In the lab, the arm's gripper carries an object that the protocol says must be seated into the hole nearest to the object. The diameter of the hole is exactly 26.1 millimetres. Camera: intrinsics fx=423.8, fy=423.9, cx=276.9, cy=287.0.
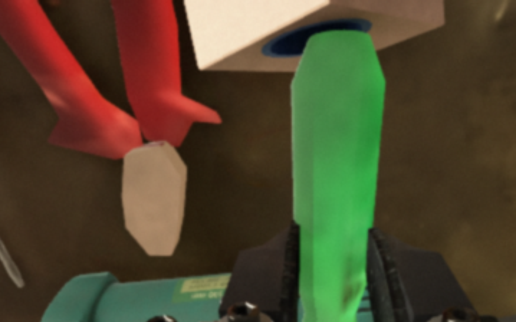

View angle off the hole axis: 77°
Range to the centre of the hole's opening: 13.8 cm
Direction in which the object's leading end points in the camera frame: [0.00, -0.95, -0.30]
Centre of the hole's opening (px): (315, 40)
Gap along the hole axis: 2.9 mm

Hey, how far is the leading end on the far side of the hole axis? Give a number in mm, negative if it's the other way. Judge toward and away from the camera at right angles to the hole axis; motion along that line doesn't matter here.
-8.3

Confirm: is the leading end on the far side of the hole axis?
No
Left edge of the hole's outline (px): (270, 51)
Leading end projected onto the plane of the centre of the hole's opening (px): (337, 25)
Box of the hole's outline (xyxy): [270, 21, 362, 55]

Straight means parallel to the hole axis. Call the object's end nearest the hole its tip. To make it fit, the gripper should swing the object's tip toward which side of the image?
Left

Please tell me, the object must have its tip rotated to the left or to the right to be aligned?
To the left.
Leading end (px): (339, 38)
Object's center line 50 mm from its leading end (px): (332, 228)
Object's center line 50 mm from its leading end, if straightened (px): (363, 226)
